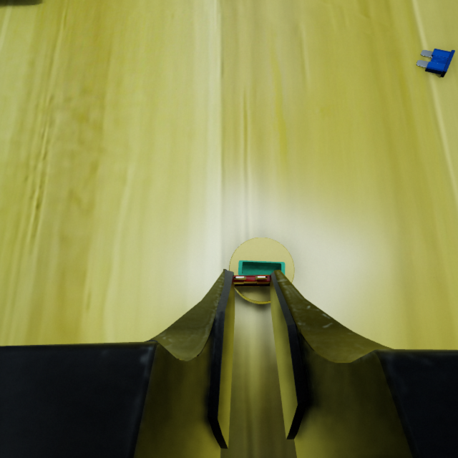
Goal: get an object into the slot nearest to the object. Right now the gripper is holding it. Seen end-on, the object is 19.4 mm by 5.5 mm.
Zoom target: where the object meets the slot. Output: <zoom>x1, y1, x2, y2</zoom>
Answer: <zoom>190, 230, 320, 360</zoom>
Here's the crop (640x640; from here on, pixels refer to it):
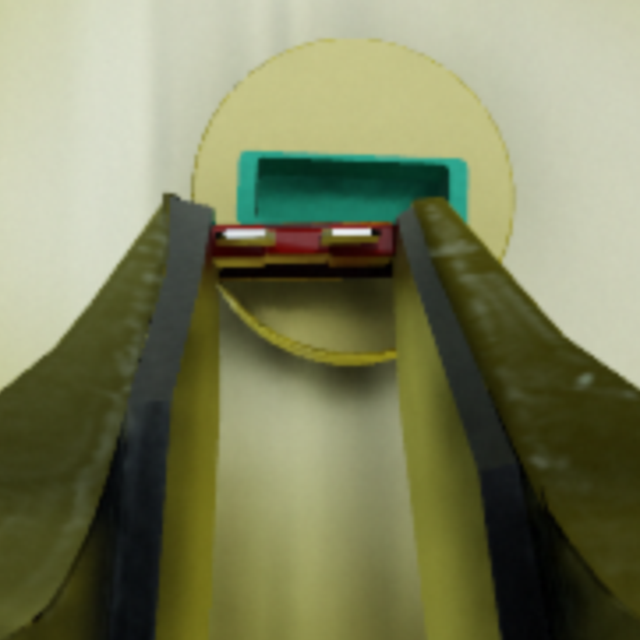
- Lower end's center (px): [295, 252]
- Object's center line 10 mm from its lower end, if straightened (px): [295, 240]
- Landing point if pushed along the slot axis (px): [295, 265]
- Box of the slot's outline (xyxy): [254, 156, 449, 227]
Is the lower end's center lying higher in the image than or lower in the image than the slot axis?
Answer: Lower
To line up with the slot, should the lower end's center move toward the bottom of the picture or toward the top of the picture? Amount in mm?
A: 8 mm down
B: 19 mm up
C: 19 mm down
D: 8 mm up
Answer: D
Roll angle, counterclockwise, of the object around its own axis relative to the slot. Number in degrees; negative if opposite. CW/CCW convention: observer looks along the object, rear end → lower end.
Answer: 3
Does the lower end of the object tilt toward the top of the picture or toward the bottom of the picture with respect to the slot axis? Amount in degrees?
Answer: Up, 2°
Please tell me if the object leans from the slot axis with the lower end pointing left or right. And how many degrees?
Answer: Left, 1°
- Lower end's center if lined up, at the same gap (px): [356, 173]
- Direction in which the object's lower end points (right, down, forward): [0.05, 0.25, 0.97]
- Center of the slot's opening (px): [352, 191]
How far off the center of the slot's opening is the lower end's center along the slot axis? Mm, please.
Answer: Can't tell exactly when looking along the axis: probably 5 to 23 mm. A look from the side would settle it.
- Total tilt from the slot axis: 2°
